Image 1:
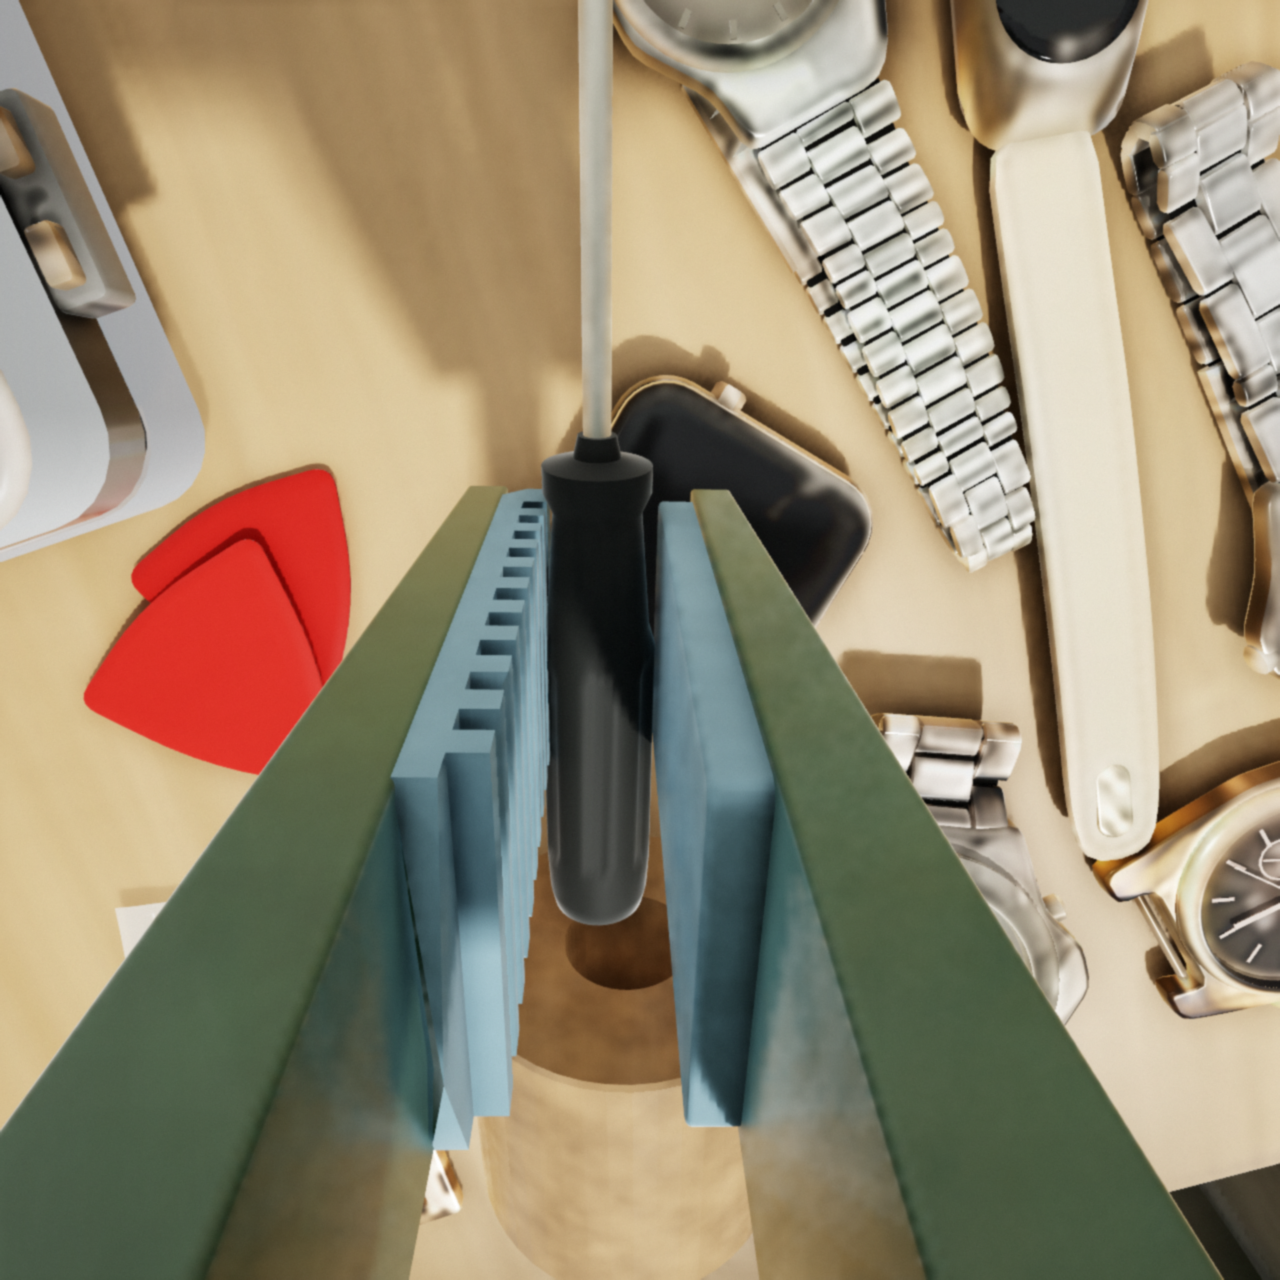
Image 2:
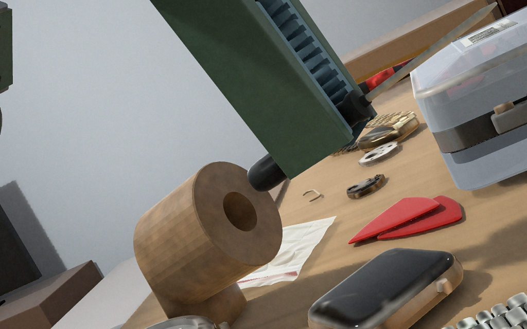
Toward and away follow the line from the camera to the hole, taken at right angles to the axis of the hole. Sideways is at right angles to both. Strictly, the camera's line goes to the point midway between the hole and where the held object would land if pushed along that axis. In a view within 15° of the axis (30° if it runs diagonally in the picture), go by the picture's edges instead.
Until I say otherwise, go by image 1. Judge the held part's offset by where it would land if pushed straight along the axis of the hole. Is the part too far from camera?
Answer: No

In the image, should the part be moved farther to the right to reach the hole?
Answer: Yes
